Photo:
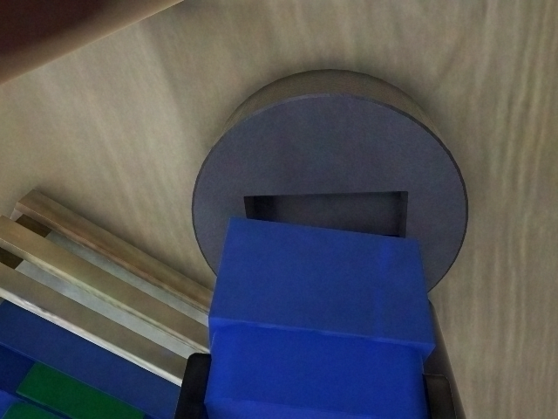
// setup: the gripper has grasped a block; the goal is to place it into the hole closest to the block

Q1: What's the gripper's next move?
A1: Swing the block's rear end 15° closer to the camera, pivoting on its leading end. Twist it 11° counterclockwise, as seen from its rear end. Shift the block 2.7 mm right and 5.9 mm farther from the camera. Then slide it straight in.
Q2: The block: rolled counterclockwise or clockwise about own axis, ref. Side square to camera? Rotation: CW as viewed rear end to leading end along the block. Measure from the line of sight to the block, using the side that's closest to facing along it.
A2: clockwise
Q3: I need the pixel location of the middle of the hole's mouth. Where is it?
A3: (325, 228)
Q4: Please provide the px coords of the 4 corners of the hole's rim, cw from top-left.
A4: (243, 196), (408, 190), (404, 259), (252, 261)
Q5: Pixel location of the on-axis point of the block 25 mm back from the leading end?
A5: (315, 319)
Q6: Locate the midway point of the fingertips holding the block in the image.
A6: (314, 364)
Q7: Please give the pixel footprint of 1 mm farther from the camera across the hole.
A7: 2.1
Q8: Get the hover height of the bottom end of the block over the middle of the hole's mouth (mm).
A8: 27.5
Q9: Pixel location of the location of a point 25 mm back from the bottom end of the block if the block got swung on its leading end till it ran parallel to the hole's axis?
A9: (315, 306)
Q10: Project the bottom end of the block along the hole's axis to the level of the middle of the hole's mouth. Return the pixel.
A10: (319, 216)
